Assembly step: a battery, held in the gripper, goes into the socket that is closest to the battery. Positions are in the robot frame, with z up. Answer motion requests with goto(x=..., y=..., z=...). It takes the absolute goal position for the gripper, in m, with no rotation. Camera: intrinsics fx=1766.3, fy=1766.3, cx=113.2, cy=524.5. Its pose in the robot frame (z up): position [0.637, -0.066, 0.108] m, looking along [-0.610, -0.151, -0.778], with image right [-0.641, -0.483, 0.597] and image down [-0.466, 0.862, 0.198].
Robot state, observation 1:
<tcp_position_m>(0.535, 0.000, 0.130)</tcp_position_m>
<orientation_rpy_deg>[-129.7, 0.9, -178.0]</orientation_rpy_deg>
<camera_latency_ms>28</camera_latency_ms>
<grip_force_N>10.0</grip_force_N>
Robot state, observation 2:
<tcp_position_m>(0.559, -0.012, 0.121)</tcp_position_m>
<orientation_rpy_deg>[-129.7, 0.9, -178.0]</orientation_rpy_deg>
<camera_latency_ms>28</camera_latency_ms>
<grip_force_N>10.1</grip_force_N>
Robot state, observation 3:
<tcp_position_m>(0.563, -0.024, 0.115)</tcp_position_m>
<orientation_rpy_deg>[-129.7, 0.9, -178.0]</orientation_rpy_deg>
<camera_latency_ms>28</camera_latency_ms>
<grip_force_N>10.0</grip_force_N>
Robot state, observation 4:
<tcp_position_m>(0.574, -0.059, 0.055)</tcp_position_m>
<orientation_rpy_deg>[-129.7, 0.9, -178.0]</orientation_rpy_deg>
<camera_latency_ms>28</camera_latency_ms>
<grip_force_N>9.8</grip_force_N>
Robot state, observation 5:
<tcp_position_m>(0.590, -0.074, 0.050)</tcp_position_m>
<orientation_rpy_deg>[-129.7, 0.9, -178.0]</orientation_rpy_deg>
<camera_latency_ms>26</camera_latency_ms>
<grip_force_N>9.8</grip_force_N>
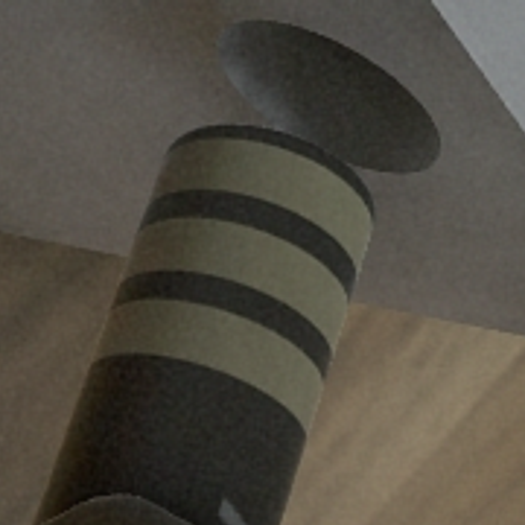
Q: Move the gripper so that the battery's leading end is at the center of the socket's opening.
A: goto(x=0.591, y=-0.077, z=0.052)
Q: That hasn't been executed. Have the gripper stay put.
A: goto(x=0.590, y=-0.074, z=0.050)
